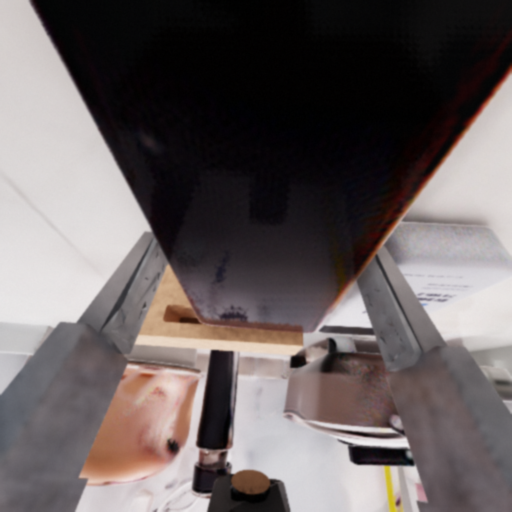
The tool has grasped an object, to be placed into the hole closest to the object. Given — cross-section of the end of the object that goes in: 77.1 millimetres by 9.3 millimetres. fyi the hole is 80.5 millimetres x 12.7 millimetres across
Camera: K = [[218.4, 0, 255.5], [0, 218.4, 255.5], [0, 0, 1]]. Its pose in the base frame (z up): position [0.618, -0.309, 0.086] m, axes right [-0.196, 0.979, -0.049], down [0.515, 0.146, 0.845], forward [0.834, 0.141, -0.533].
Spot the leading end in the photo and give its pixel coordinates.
[258, 324]
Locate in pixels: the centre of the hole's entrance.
[221, 316]
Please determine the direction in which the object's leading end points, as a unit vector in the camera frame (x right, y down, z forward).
[-0.02, 0.60, 0.80]
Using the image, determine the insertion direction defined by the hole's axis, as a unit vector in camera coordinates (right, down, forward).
[0.00, 0.53, 0.85]
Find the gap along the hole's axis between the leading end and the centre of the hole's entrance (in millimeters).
2.0 mm
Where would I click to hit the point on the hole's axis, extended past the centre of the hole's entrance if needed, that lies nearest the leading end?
[220, 315]
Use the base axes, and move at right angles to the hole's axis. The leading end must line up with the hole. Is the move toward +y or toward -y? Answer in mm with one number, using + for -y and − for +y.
25.9
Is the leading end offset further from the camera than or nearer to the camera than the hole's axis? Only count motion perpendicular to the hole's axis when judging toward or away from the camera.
Nearer
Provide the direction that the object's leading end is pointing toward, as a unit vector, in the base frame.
[0.98, 0.18, 0.08]
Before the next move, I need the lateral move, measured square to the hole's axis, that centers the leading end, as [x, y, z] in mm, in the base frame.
[5.3, -25.9, -4.7]
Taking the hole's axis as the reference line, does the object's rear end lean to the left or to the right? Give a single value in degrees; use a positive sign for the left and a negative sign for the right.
-2
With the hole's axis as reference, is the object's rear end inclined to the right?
Yes
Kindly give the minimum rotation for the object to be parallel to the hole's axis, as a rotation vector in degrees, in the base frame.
[-1, 4, 1]
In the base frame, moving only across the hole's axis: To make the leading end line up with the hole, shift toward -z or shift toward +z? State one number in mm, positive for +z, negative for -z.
-4.7
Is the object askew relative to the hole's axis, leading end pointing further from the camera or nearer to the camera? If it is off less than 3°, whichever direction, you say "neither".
Nearer
